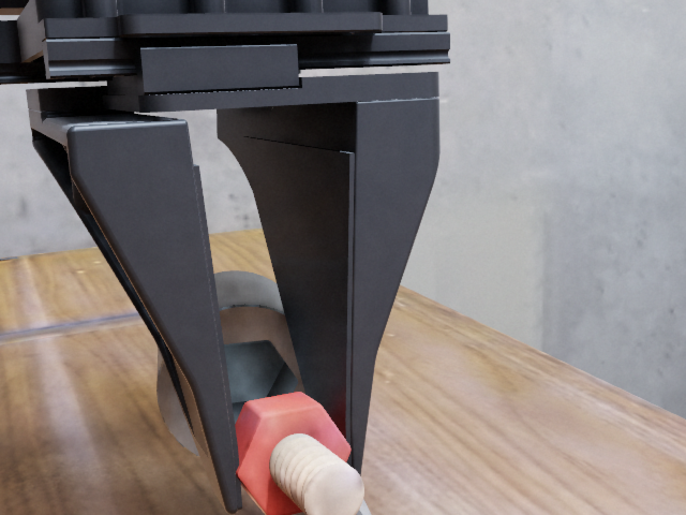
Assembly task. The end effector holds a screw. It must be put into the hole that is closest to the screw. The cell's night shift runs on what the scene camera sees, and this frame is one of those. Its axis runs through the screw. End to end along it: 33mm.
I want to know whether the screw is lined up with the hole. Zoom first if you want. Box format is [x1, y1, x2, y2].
[120, 245, 390, 515]
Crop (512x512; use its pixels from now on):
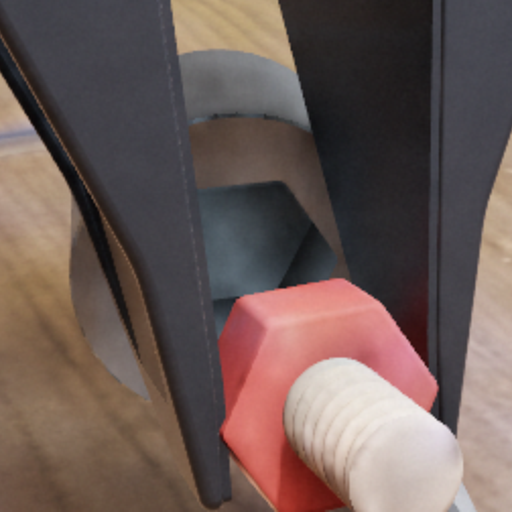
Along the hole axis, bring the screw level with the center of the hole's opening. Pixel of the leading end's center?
x=266, y=276
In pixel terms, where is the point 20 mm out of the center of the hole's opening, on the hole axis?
x=251, y=331
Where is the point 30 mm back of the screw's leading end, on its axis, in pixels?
x=397, y=467
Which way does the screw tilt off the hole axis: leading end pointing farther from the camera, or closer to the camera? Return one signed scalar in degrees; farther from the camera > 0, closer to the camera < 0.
+4
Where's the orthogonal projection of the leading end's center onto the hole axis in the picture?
x=261, y=372
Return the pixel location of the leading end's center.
x=296, y=378
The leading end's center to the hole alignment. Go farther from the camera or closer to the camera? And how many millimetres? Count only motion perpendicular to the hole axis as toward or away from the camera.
Closer, 2.0 mm
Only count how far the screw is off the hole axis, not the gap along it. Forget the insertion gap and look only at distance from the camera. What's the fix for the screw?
Move it toward the camera.
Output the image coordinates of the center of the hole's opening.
x=236, y=271
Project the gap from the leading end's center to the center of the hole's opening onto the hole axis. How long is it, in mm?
31.6 mm
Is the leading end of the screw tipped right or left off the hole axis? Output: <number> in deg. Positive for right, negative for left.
-13
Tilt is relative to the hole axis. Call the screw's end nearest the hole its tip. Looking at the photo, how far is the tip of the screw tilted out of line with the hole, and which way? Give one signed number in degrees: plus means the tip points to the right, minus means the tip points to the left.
-13°
